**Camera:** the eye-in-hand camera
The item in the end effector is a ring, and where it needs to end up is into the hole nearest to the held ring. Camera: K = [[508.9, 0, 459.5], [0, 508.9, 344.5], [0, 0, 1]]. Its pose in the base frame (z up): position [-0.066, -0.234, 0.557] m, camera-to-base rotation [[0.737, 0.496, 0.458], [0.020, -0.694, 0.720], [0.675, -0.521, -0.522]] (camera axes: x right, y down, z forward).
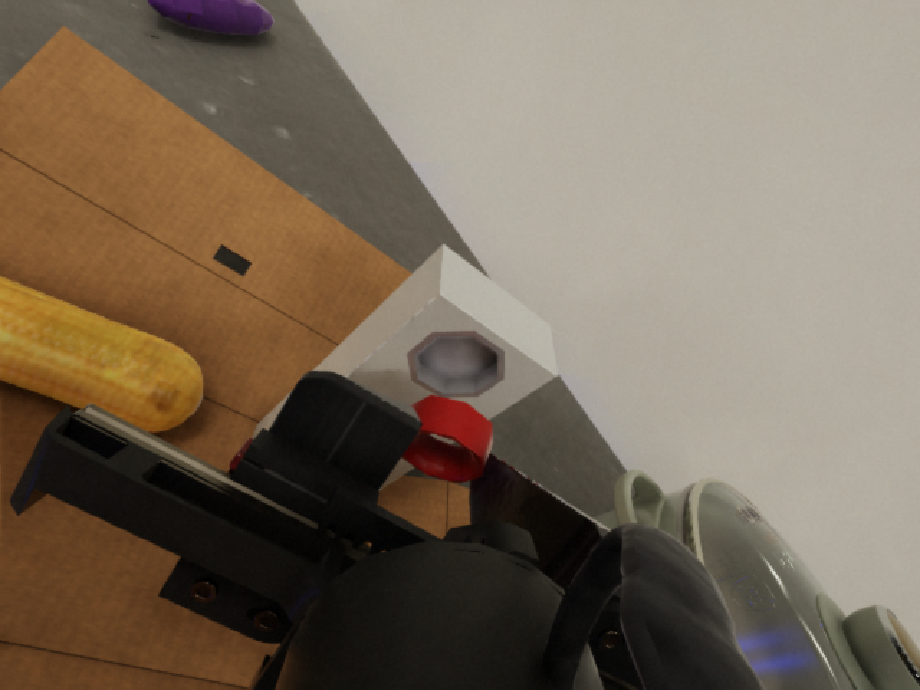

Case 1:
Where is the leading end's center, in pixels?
(451, 424)
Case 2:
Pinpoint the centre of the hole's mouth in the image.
(456, 366)
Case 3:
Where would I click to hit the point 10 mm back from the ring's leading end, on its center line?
(443, 445)
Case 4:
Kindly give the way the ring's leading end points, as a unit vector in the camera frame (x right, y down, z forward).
[0.29, -0.70, 0.65]
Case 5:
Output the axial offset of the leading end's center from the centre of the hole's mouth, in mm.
27.8
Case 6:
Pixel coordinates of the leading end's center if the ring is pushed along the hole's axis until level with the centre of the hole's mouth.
(453, 370)
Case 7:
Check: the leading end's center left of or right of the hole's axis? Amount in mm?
1.1 mm left
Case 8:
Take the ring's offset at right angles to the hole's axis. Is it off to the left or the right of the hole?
left
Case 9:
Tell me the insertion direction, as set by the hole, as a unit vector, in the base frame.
[0.00, 1.00, 0.00]
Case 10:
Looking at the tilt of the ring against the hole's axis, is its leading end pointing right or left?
right
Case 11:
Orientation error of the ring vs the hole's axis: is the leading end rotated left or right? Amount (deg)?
16° right
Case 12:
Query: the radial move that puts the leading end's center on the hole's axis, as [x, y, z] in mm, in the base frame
[-0.7, 0.0, 2.6]
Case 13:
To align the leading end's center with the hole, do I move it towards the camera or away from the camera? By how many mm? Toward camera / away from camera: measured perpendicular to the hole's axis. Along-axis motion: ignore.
2.4 mm towards
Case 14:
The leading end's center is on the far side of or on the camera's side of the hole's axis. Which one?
far side
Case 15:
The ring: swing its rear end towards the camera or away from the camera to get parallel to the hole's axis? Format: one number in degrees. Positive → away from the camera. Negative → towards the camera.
-4
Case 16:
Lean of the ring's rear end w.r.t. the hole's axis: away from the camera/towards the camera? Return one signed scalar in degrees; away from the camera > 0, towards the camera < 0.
4
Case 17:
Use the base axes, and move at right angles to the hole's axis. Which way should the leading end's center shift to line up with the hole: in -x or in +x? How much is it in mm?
0.7 mm -x
